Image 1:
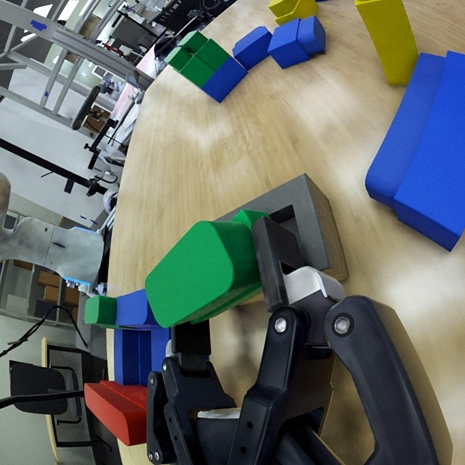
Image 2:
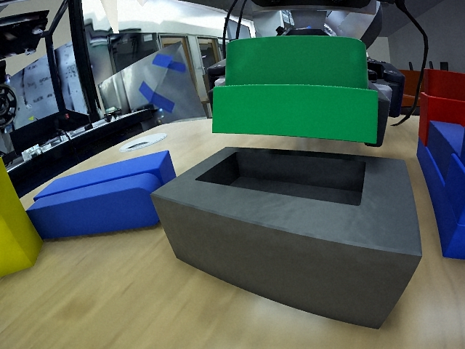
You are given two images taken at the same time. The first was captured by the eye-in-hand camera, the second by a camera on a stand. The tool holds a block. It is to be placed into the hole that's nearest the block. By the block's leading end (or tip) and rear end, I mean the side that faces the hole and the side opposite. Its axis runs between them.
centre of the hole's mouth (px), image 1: x=249, y=249
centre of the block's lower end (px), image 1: x=237, y=270
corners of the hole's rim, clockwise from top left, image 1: x=210, y=241, x=292, y=203, x=304, y=260, x=212, y=288
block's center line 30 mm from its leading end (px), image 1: x=195, y=279
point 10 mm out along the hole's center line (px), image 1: x=238, y=245
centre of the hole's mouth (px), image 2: x=281, y=170
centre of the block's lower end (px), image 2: x=294, y=136
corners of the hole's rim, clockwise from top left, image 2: x=193, y=179, x=235, y=151, x=366, y=161, x=360, y=206
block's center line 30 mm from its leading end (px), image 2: x=296, y=67
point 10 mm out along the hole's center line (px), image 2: x=278, y=146
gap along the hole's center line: 10 mm
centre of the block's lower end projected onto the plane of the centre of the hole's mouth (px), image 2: x=296, y=157
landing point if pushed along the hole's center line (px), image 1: x=249, y=273
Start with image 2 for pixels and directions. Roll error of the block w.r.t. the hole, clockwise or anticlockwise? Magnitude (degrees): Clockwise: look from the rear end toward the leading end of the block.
anticlockwise, 13.5 degrees
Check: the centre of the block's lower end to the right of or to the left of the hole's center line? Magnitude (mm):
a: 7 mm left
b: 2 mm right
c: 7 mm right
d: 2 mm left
c
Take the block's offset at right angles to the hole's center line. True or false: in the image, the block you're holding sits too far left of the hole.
False
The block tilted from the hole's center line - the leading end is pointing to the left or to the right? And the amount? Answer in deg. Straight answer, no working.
left, 8.2 degrees
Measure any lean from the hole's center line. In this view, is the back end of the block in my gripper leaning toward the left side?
No
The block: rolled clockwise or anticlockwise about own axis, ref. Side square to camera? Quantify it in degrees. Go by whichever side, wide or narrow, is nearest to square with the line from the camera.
clockwise, 5.4 degrees
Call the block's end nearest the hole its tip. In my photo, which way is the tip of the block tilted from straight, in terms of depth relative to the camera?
Toward the camera
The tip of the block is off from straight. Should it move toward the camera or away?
away
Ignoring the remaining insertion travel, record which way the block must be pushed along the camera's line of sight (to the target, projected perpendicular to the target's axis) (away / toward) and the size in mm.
Toward, 12 mm
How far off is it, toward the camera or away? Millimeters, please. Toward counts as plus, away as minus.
-12 mm
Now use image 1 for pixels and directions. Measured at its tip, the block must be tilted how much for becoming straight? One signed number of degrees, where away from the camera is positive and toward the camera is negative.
-7.5°
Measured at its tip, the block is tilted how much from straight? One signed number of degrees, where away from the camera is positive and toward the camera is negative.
+7.5°
